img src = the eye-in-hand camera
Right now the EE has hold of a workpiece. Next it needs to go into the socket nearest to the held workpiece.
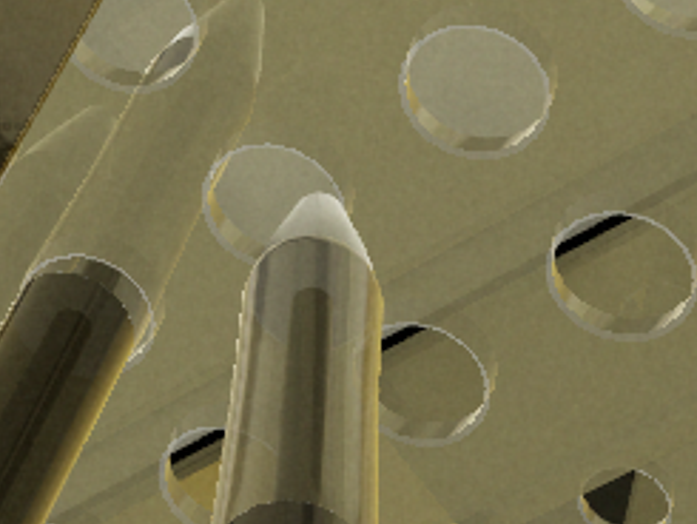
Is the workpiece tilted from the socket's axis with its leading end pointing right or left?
Left

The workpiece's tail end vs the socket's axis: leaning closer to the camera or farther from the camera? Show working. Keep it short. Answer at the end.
If it were straight, the workpiece would be seen about 33° from end-on
It's seen about 25° from end-on
Its tail end leans 33 - 25 = 8° closer to the camera, so its leading end points farther from the camera
Final answer: Closer

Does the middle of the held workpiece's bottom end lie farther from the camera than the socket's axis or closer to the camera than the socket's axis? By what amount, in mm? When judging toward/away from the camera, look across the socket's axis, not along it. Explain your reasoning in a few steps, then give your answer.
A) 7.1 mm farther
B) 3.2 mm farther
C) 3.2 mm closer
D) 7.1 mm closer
Leading end at (320, 208), socket at (273, 207)
Gap along the axis ≈ 2.3 mm
Pushed straight in, it lands at (326, 194)
Its miss has a component of 33.7 px closer to the camera
Scale that way ≈ 10.51 px/mm
Offset = 33.7 / 10.51 = 3.2 mm
Final answer: C
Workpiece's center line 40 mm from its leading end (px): (300, 457)
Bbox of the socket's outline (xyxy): [208, 147, 339, 266]
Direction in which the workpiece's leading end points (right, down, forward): [0.13, -0.31, 0.94]
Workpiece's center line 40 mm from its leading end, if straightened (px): (197, 495)
